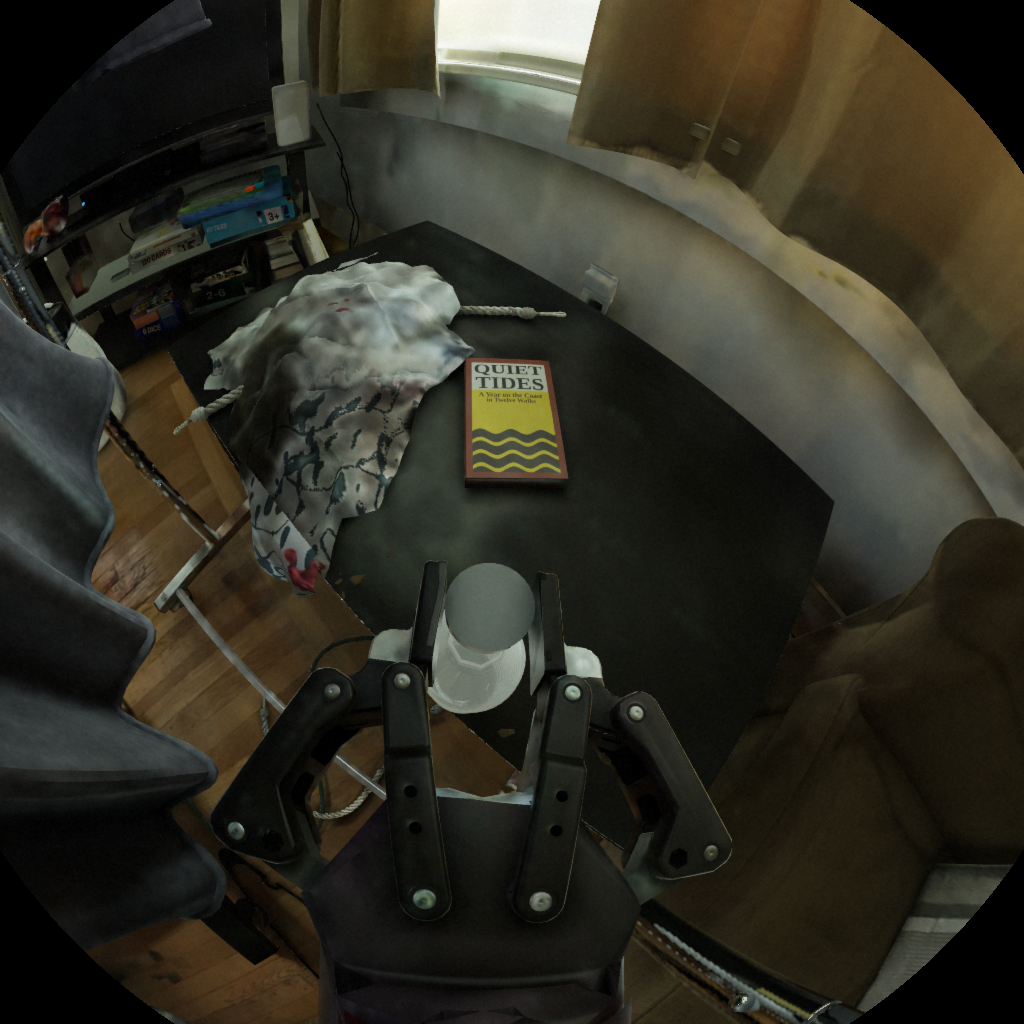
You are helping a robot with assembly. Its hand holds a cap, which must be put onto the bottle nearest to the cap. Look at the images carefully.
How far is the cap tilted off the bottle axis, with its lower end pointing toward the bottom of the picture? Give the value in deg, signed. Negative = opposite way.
-4
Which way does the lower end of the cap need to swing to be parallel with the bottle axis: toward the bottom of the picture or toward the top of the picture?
Down
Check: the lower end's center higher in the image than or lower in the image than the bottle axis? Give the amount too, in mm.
4.3 mm higher
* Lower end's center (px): (487, 612)
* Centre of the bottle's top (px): (477, 639)
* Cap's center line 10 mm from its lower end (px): (489, 607)
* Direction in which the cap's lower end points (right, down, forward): [-0.14, 0.40, 0.91]
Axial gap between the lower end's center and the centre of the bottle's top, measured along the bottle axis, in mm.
Unclear from nearly end-on: probably 15 to 34 mm. A side view would help.
